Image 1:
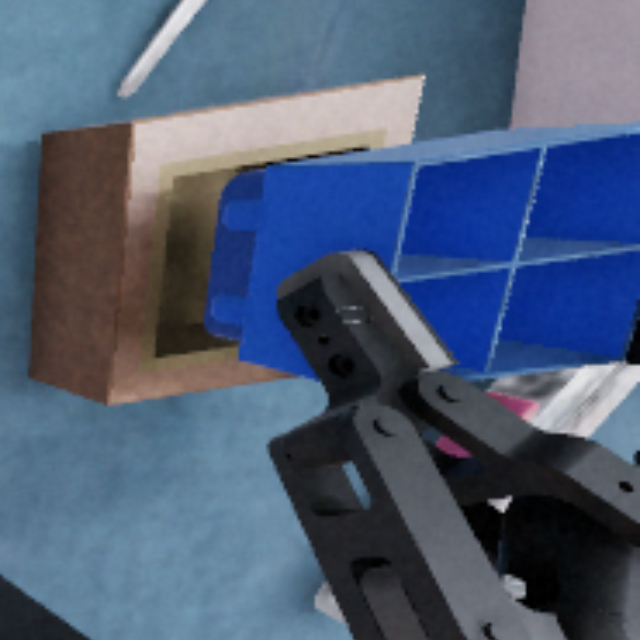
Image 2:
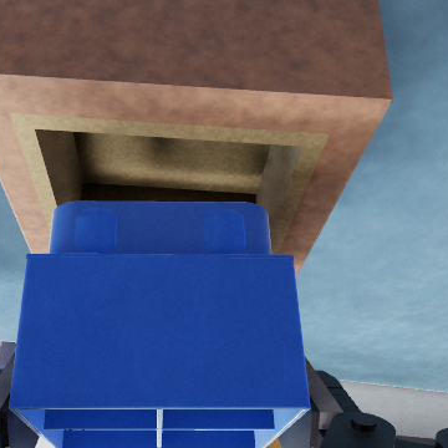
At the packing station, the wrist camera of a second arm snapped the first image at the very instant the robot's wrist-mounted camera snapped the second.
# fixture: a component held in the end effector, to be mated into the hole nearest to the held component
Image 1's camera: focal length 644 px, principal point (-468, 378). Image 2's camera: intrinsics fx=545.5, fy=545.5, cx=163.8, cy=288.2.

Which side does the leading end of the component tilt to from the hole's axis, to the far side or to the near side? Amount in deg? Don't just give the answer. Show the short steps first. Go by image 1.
If it were straight, the component would be seen about 50° from end-on
It's seen about 46° from end-on
Its back end leans 50 - 46 = 4° to the near side, so its leading end points to the far side
Answer: far side, 4 deg
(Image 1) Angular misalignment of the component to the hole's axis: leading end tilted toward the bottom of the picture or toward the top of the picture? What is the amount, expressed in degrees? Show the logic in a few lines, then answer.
Leading end at (301, 247)
50 mm back along its center line: (501, 263)
If it were straight, that would be at (516, 260)
The difference has a component of 4.3 px toward the bottom of the picture
At about 4.09 px/mm, that's 4.3 / 4.09 = 1.1 mm
Its back end leans asin(1.1 / 50) = 1° that way, so its leading end points toward the top of the picture
Answer: up, 1 deg
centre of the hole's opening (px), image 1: (256, 256)
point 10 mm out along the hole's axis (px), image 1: (288, 259)
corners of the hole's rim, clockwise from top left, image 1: (173, 176), (369, 145), (334, 331), (153, 358)
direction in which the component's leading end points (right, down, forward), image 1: [0.06, -0.29, 0.96]
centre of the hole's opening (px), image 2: (165, 211)
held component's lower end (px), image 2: (160, 254)
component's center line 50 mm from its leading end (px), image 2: (159, 420)
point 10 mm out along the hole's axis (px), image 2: (163, 239)
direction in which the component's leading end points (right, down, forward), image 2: [0.00, -0.91, 0.42]
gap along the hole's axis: 12.9 mm
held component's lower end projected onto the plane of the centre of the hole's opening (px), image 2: (162, 218)
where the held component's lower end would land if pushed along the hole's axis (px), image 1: (260, 244)
